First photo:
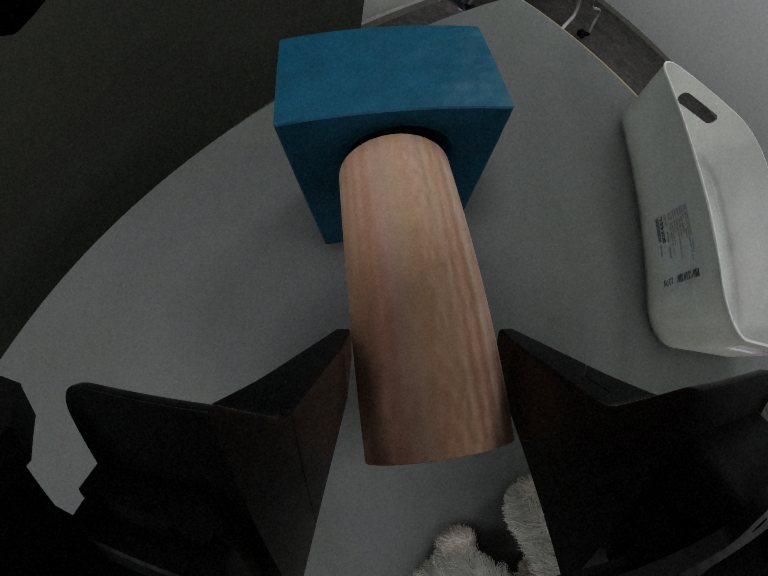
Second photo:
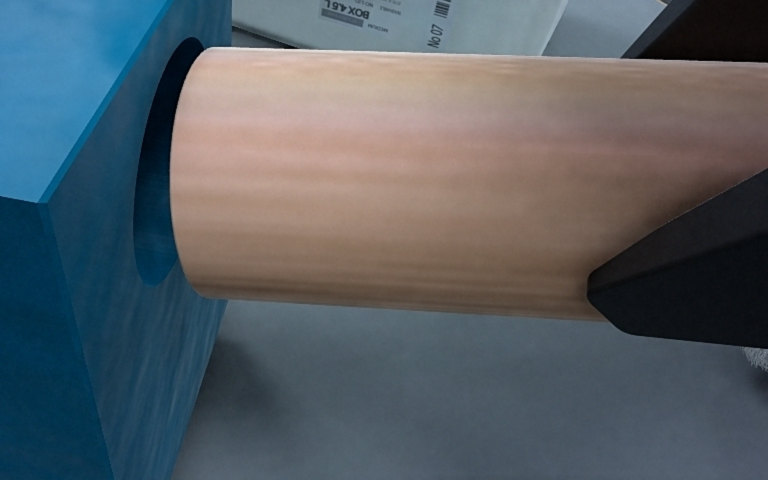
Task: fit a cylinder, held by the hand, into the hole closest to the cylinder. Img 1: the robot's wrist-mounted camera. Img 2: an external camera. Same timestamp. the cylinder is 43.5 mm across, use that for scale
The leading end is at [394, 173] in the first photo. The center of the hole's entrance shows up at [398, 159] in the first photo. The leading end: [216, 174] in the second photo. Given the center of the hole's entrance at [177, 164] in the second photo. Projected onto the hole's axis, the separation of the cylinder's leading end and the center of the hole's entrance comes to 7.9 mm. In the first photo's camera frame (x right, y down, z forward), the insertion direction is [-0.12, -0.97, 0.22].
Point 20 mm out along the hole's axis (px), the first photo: [406, 202]
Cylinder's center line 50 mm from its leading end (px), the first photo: [415, 290]
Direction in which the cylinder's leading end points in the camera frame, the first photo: [-0.12, -0.91, 0.40]
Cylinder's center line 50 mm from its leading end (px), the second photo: [502, 187]
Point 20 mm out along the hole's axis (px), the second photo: [286, 184]
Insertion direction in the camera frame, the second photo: [-0.98, -0.18, -0.05]
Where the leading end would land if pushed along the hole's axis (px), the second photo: [171, 166]
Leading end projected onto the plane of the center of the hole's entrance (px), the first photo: [391, 157]

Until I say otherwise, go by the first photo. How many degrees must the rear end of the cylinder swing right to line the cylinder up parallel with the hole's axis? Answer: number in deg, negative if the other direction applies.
-1

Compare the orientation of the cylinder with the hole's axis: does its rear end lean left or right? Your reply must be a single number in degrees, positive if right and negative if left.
1

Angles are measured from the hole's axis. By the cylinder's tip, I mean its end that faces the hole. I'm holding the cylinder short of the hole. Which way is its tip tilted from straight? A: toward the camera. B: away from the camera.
B

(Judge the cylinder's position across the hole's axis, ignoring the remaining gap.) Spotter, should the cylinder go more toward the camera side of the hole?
No

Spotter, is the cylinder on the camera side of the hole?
Yes

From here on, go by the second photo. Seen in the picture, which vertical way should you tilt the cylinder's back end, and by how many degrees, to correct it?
Down, 8°

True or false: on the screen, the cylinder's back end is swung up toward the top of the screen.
True
